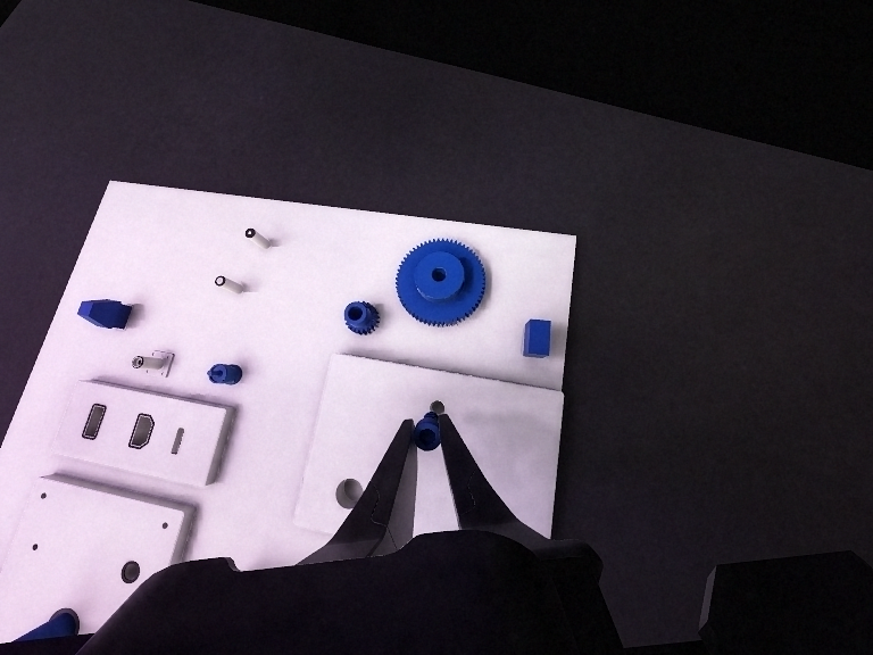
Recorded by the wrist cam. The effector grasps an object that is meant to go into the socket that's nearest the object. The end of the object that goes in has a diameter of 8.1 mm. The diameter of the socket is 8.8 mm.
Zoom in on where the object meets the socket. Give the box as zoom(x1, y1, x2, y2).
zoom(380, 380, 500, 500)
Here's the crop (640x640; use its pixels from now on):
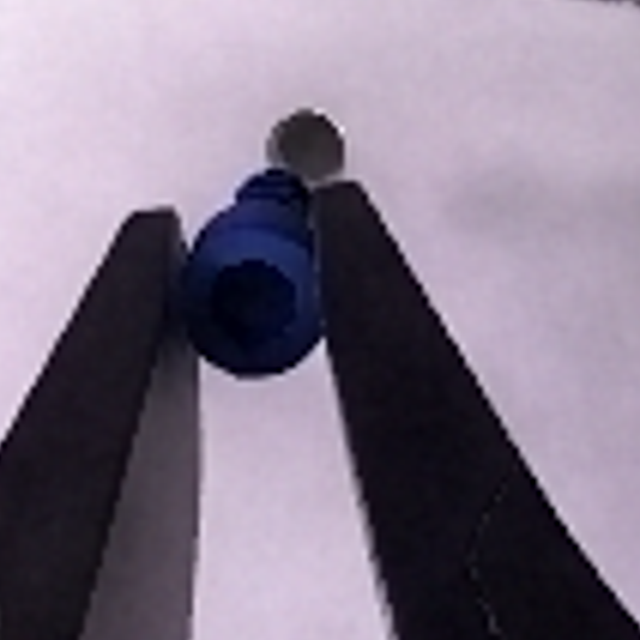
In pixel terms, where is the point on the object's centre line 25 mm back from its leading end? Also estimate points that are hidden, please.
(255, 289)
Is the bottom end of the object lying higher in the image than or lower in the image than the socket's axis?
lower
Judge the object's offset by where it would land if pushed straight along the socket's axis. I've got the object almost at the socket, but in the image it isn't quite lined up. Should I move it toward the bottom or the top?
top
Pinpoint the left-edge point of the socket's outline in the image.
(267, 149)
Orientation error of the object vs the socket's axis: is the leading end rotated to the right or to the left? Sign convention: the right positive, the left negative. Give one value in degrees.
-2
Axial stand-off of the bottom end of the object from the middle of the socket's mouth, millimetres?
Unclear when looking along the axis: roughly 27 to 48 mm. A side view would settle it.
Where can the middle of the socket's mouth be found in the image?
(305, 149)
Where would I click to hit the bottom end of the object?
(274, 208)
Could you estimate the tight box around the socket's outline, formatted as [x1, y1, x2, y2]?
[267, 110, 344, 189]
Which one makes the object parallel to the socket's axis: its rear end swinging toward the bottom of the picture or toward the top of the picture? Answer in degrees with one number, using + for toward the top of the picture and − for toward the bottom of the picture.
10
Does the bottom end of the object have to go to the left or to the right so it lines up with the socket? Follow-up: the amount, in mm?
right, 0.9 mm
